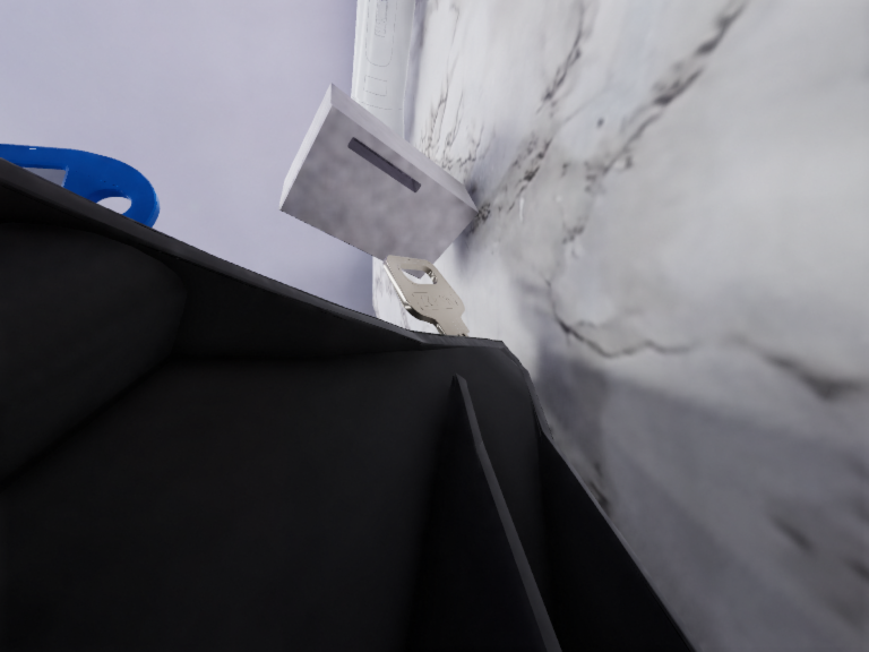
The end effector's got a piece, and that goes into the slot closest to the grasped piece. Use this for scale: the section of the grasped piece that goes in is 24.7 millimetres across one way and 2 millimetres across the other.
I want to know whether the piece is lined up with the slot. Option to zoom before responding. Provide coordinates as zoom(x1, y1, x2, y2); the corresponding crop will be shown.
zoom(230, 80, 550, 400)
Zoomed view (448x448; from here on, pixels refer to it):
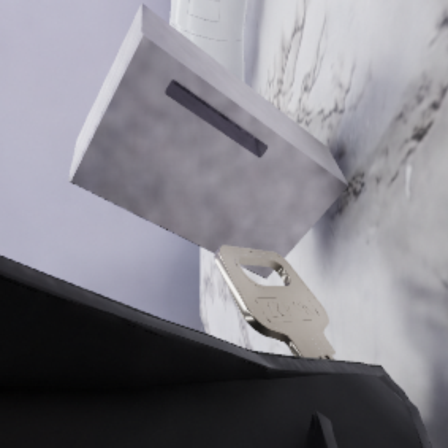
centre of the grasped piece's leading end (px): [248, 251]
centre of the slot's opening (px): [219, 121]
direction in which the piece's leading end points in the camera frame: [-0.52, -0.81, 0.26]

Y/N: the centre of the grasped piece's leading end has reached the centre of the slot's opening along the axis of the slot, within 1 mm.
no
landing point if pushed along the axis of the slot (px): [228, 170]

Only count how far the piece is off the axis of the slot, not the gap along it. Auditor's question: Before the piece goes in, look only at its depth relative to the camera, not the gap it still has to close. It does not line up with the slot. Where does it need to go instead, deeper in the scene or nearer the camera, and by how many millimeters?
Nearer the camera, 12 mm

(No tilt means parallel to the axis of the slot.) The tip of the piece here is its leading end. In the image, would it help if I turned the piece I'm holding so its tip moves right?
Yes

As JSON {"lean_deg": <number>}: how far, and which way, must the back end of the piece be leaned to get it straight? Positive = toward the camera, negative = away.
{"lean_deg": 24.1}

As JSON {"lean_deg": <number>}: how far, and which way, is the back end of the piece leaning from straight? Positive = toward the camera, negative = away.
{"lean_deg": -24.1}
